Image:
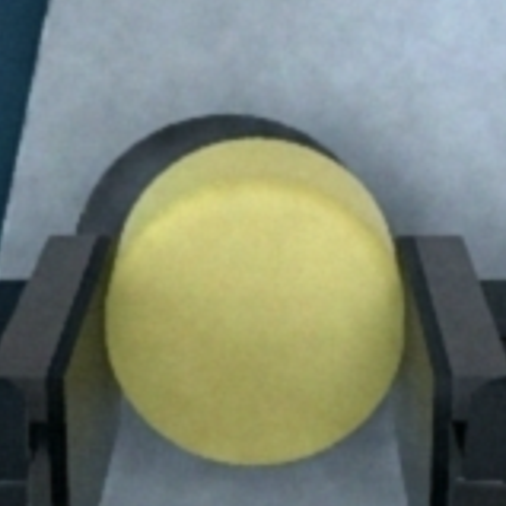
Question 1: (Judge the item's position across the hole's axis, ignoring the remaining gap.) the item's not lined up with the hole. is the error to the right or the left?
to the right

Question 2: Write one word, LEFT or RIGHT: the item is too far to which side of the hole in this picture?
RIGHT

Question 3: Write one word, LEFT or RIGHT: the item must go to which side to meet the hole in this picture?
LEFT

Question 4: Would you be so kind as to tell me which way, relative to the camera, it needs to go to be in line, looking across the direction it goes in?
Away from the camera

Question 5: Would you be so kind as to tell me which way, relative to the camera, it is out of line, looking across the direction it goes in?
Toward the camera

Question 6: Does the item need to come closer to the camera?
No.

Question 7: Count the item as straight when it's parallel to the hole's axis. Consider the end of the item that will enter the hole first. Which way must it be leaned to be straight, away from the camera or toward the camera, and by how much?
Away from the camera, 3°

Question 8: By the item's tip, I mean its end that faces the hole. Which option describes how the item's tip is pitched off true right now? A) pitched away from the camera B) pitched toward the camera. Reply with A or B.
B
